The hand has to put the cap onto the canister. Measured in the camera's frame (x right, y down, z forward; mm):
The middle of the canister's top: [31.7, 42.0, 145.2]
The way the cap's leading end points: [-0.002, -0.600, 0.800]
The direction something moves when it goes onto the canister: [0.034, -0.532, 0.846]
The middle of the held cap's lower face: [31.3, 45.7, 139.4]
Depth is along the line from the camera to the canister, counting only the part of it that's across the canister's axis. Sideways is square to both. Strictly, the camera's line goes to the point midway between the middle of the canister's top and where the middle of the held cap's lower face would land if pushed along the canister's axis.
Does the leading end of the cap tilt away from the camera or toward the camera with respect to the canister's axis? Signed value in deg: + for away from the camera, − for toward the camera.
-5.0
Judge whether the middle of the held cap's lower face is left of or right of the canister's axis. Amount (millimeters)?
0 mm
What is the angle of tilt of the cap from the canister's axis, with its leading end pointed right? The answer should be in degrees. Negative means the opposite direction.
-0.9
